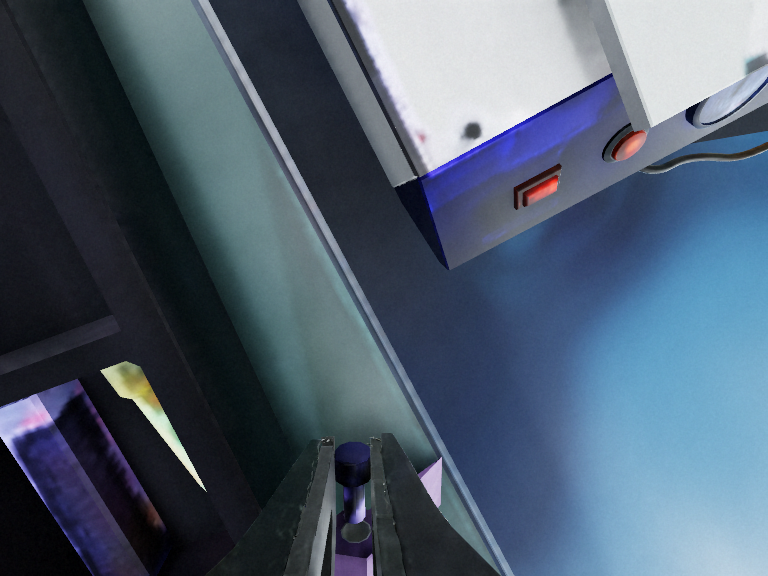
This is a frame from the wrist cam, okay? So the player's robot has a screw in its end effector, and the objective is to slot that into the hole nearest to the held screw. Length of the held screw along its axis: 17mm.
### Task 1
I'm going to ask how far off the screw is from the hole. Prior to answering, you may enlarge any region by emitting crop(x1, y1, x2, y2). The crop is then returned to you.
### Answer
crop(290, 420, 430, 560)
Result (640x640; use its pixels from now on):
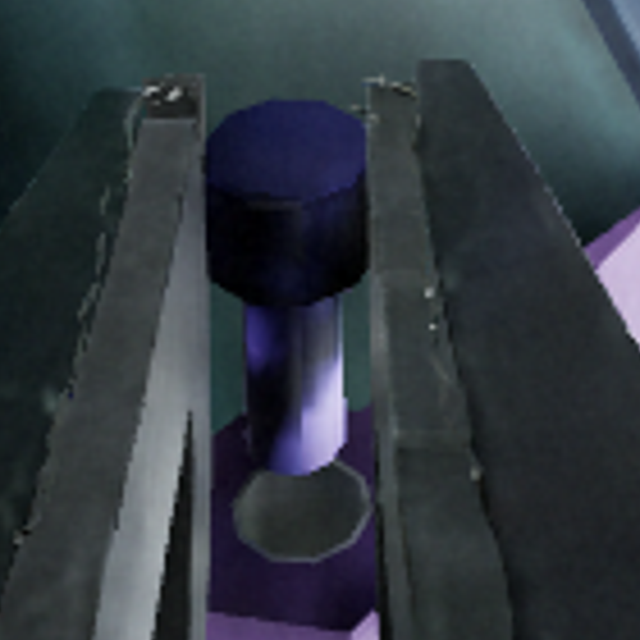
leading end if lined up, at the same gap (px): [301, 473]
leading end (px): [295, 445]
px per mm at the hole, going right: 20.3
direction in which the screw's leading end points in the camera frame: [0.01, 0.98, 0.22]
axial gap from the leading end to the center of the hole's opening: 1.9 mm
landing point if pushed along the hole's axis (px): [295, 477]
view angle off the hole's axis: 48°
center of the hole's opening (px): [302, 506]

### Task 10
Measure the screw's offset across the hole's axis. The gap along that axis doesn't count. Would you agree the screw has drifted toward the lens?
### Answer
No
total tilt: 1°
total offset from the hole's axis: 1.9 mm
